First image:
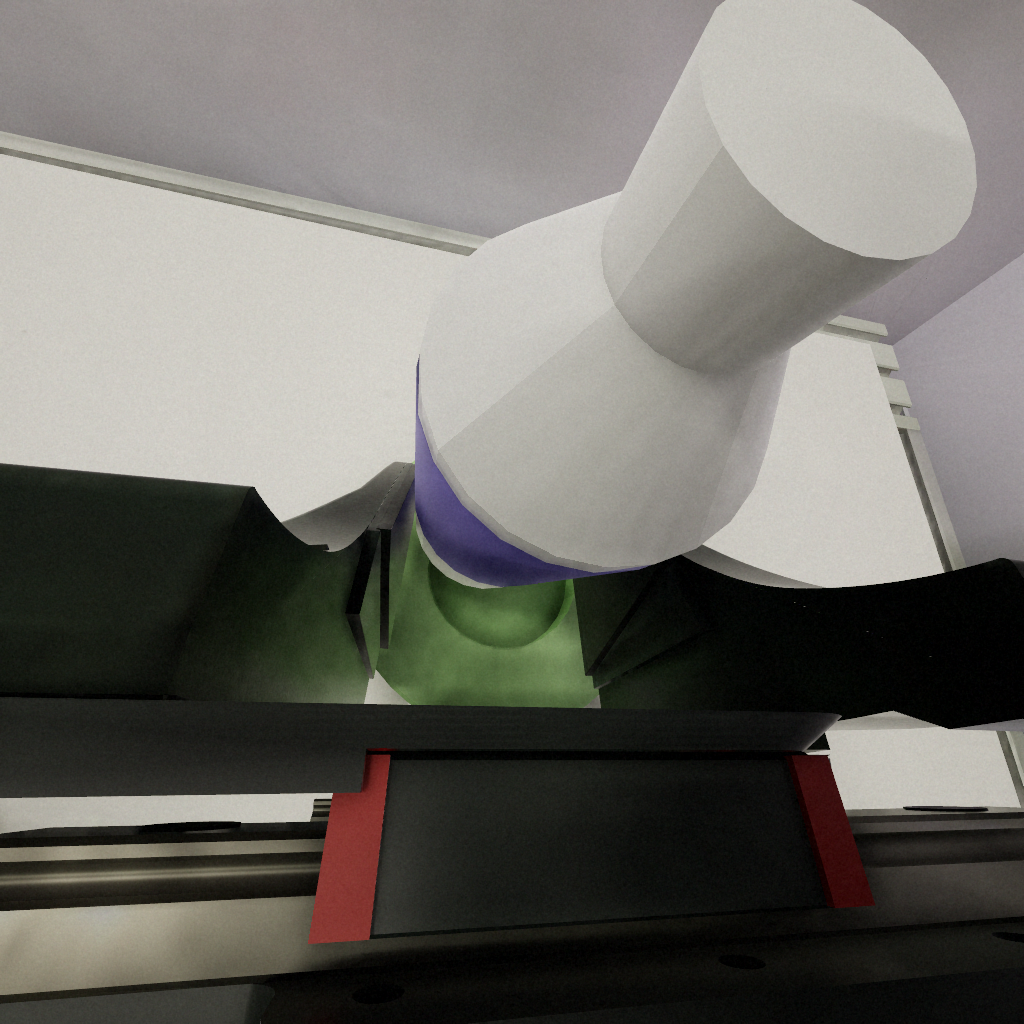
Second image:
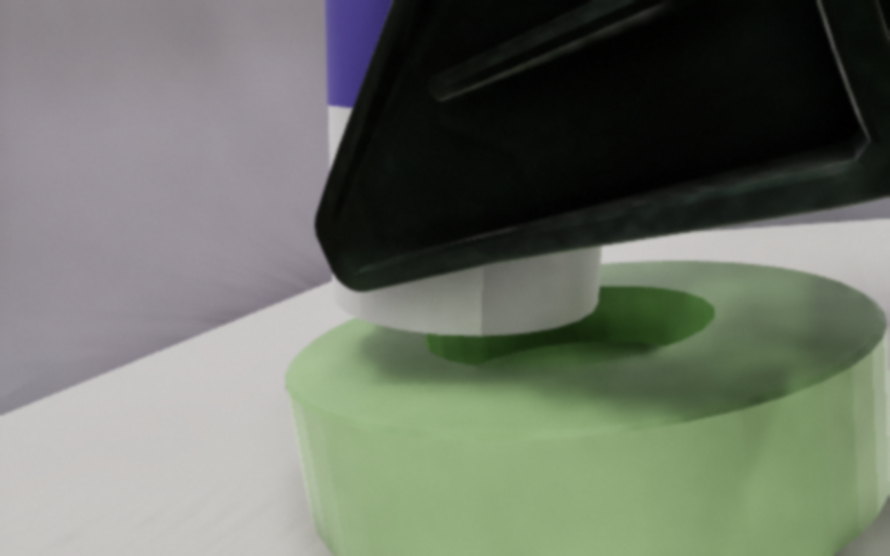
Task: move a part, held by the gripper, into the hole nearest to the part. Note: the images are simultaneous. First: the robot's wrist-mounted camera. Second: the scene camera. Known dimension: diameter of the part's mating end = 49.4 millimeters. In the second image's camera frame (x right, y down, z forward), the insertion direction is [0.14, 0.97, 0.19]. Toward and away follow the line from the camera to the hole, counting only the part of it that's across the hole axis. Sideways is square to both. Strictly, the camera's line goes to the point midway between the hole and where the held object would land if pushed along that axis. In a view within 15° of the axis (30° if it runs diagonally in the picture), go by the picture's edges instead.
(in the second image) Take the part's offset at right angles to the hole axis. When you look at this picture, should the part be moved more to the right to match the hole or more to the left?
right
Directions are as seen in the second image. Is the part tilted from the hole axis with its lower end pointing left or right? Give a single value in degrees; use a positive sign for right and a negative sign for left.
-9
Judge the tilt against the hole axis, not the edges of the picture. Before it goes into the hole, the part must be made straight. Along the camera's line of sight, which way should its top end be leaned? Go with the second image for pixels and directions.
Away from the camera
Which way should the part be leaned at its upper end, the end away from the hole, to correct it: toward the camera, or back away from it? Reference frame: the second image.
Back away from it
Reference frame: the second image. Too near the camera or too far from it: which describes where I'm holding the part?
Too near the camera.
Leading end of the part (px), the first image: [487, 517]
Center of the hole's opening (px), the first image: [504, 569]
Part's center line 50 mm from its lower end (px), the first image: [518, 482]
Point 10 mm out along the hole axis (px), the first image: [510, 562]
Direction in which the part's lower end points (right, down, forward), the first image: [-0.21, 0.19, 0.96]
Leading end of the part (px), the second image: [464, 293]
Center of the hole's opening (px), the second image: [564, 320]
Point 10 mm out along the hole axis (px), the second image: [558, 270]
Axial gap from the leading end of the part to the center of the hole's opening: 8.2 mm
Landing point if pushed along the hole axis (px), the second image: [470, 334]
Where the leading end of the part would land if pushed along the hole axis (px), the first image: [483, 525]
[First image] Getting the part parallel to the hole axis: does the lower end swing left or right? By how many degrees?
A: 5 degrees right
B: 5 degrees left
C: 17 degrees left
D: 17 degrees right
A
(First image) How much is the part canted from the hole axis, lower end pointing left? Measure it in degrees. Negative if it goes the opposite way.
5
